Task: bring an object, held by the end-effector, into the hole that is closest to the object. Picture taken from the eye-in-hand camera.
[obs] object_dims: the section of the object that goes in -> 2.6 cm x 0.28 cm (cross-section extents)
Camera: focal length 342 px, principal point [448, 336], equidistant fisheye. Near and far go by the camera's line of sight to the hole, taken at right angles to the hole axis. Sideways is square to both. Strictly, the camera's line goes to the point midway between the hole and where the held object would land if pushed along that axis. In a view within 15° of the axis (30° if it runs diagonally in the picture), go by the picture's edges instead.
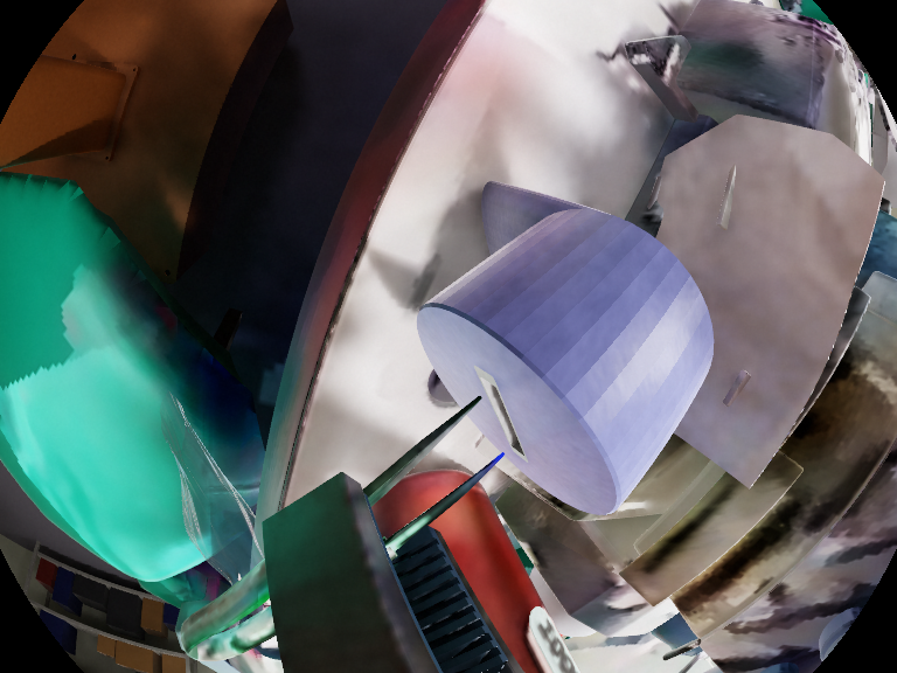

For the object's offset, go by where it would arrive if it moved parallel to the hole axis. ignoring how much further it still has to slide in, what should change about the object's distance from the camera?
make it closer

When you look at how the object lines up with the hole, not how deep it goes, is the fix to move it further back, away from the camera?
No

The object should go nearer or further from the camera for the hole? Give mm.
Nearer, 4.6 mm.
